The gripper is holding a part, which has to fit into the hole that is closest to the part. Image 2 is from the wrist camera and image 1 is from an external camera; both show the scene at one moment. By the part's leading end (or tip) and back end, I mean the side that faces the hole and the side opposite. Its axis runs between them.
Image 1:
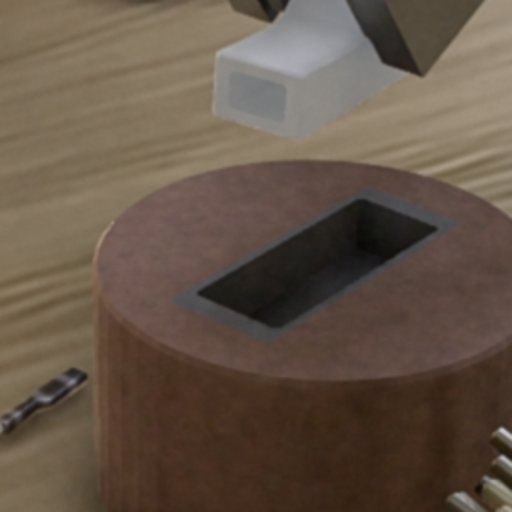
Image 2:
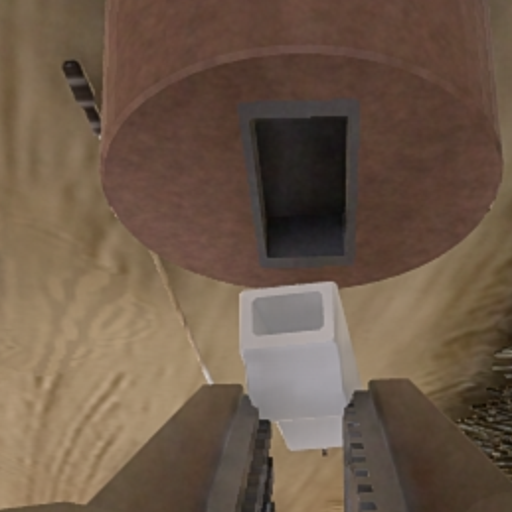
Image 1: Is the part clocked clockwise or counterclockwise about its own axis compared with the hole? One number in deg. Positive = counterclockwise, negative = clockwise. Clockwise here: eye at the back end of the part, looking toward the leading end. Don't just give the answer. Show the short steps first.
Across its leading end, its midline runs from x=282, y=76 to x=369, y=100
Matched to the hole, that would run from x=286, y=74 to x=366, y=102
So it's rolled about 8° counterclockwise
=> 8
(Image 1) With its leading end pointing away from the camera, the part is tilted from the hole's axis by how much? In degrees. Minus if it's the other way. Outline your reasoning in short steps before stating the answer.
If it were straight, the part would be seen about 65° from end-on
It's seen about 68° from end-on
Its back end leans 68 - 65 = 3° farther from the camera, so its leading end points closer to the camera
=> -3
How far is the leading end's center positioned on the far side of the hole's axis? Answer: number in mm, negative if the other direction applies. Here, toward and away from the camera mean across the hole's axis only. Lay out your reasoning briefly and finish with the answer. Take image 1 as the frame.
Image 1: leading end at x=325, y=88, hole at x=321, y=259
Image 2: leading end at x=308, y=348, hole at x=303, y=195
Let g be the gap along the axis, d the offset away from image 1's camera, and s the offset to the right in image 1
s ≈ -0.2 mm
In image 1 it looks 16.8 mm out along the axis: 0.87 g + 0.49 d = 16.8
In image 2 it looks 16.4 mm out along the axis: 0.83 g - 0.44 d - 0.34 s = 16.4
Solving: g = 19.5 mm, d = -0.3 mm
=> -0.3
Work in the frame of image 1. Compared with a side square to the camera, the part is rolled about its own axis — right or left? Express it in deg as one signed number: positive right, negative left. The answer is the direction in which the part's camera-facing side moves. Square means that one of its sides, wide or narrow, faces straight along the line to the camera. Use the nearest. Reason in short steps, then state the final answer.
Across its leading end, its midline runs from x=282, y=76 to x=369, y=100
Square to the camera, that would run from x=275, y=84 to x=376, y=92
So it's rolled about 28° left
=> -28
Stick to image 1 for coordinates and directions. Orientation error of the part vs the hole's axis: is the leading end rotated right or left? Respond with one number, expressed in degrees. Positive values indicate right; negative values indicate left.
-2
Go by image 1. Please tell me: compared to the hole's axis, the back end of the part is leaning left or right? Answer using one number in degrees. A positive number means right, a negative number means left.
2
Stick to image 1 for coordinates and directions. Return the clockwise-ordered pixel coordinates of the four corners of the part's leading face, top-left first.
x=210, y=117, x=348, y=39, x=432, y=62, x=300, y=143
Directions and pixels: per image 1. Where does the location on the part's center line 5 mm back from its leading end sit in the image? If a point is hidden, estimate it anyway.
x=329, y=40
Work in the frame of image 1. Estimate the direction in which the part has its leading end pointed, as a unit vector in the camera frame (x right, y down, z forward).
[-0.07, 0.92, 0.38]
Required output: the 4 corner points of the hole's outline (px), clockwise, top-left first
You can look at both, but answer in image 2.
x=248, y=118, x=350, y=116, x=347, y=255, x=266, y=258
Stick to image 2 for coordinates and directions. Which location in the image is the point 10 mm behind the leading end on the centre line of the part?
x=311, y=429
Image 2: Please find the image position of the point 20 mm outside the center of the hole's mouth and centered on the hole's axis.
x=308, y=350
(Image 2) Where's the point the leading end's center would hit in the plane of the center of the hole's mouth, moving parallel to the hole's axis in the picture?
x=304, y=197
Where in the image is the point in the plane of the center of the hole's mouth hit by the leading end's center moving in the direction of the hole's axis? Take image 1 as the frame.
x=319, y=261
